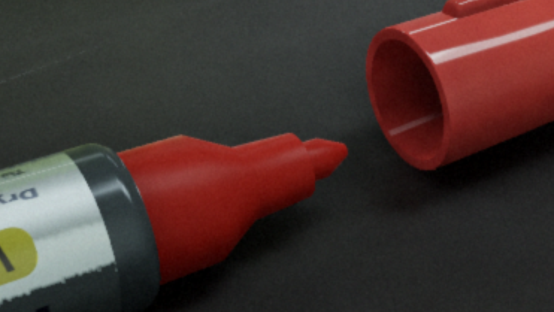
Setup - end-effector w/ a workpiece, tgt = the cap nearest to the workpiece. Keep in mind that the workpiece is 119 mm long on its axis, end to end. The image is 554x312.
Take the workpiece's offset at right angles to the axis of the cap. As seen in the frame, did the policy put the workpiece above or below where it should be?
Below
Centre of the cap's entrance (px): [405, 100]
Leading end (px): [346, 149]
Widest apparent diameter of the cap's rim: 126 px
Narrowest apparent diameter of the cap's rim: 62 px
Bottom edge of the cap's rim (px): [427, 160]
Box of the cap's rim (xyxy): [371, 39, 443, 160]
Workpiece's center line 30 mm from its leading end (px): [91, 235]
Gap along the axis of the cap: 9.7 mm
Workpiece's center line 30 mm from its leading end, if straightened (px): [93, 241]
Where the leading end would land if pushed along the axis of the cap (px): [415, 123]
